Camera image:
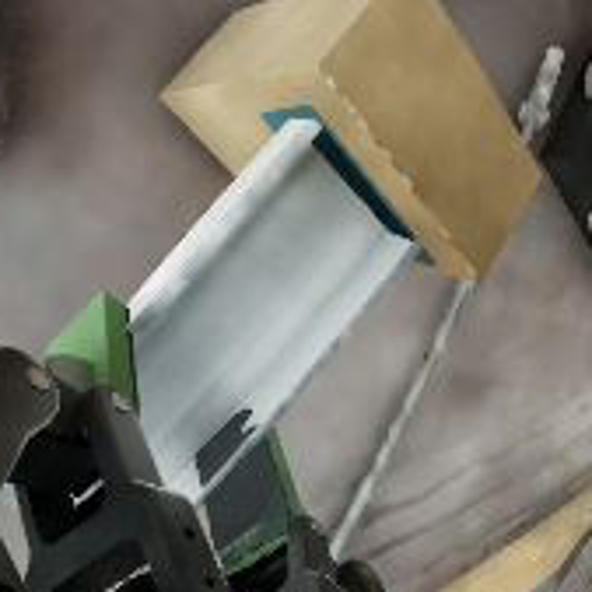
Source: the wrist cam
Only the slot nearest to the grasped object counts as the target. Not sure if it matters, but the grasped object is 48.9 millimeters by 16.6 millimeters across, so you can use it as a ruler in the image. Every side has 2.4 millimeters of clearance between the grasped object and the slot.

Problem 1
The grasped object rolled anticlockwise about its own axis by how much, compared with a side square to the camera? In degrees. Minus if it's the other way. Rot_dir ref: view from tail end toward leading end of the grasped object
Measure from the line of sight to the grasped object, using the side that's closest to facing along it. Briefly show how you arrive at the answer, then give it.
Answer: Across its leading end, its midline runs from (299, 117) to (407, 241)
Square to the camera, that would run from (286, 123) to (426, 243)
So it's rolled about 28° clockwise
=> -28

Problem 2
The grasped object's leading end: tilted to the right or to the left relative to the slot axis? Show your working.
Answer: Leading end at (357, 183)
50 mm back along its center line: (232, 328)
If it were straight, that would be at (246, 337)
The difference has a component of 17.1 px to the left
At about 4.02 px/mm, that's 17.1 / 4.02 = 4.3 mm
Its tail end leans asin(4.3 / 50) = 5° that way, so its leading end points to the right
=> Right

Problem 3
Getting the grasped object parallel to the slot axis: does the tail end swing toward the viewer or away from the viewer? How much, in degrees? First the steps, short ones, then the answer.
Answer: If it were straight, the grasped object would be seen about 65° from end-on
It's seen about 74° from end-on
Its tail end leans 74 - 65 = 9° away from the viewer, so its leading end points toward the viewer
=> Toward, 9°
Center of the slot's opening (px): (350, 190)
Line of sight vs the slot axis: 66°
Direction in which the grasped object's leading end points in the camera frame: [0.65, -0.76, 0.07]
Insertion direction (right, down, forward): [0.58, -0.79, 0.22]
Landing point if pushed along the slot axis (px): (366, 170)
